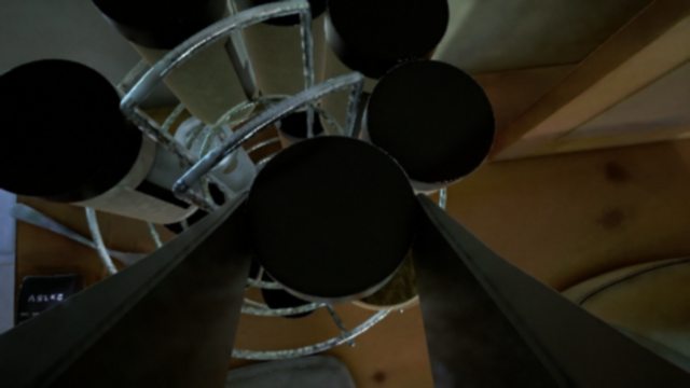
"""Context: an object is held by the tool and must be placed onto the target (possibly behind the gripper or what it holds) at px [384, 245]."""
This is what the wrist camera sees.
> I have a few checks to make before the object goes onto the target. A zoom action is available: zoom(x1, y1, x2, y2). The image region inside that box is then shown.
zoom(180, 58, 510, 388)
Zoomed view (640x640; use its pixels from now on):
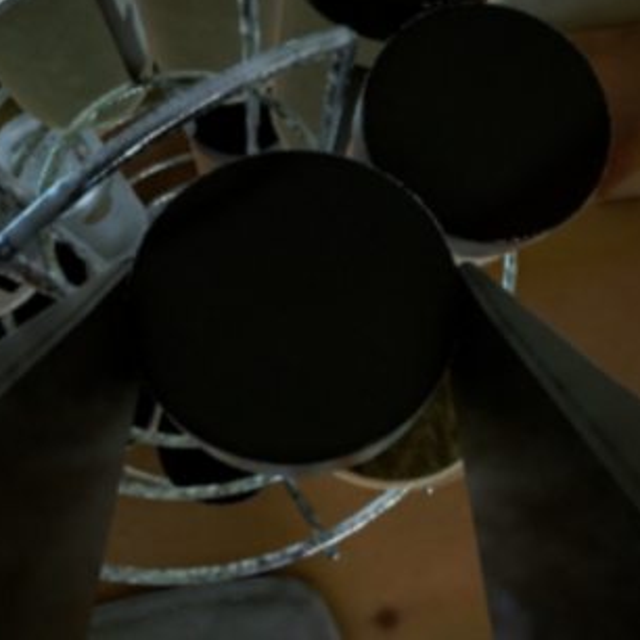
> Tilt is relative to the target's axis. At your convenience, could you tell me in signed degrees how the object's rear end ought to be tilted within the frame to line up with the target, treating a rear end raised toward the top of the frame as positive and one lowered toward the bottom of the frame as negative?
-13.3°
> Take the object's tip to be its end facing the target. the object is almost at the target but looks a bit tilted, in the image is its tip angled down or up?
its tip is angled down.
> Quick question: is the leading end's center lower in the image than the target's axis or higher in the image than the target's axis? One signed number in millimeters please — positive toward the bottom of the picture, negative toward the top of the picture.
-5.5
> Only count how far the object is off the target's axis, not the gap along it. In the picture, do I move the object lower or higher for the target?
Move it lower in the picture.
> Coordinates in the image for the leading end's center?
(295, 321)
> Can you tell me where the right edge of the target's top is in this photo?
(505, 363)
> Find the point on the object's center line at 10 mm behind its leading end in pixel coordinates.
(293, 296)
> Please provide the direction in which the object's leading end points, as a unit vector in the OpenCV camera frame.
[0.00, 0.41, 0.91]
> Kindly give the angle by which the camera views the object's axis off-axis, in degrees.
19.4
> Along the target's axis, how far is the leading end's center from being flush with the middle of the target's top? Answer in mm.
Unclear from nearly end-on: about 12 to 25 mm. A look from the side would help.
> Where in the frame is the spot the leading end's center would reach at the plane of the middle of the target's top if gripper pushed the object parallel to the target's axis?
(291, 330)
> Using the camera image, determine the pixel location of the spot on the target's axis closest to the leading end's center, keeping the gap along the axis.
(416, 358)
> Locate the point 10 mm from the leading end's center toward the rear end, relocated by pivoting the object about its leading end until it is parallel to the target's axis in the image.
(299, 313)
